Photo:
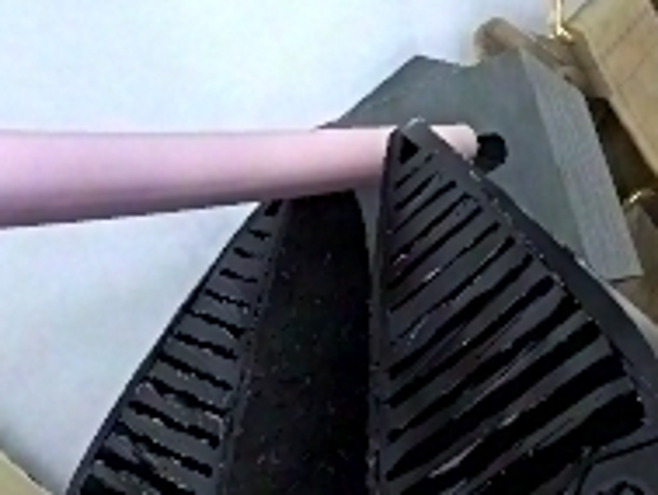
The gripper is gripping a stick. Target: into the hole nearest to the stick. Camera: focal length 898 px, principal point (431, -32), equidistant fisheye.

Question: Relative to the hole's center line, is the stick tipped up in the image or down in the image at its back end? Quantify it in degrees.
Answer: down, 9°
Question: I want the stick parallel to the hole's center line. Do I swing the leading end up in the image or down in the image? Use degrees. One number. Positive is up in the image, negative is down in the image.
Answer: -9
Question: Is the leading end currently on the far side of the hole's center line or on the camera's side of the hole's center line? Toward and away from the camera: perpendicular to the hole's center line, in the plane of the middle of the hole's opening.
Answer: camera's side
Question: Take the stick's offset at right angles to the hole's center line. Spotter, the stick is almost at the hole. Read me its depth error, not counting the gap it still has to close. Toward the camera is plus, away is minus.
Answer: +2.4 mm
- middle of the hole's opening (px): (470, 159)
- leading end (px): (445, 152)
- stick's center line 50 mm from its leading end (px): (230, 170)
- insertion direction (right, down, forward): [0.38, 0.30, 0.88]
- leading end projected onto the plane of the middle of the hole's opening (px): (483, 163)
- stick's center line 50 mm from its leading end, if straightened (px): (253, 90)
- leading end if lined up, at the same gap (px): (431, 147)
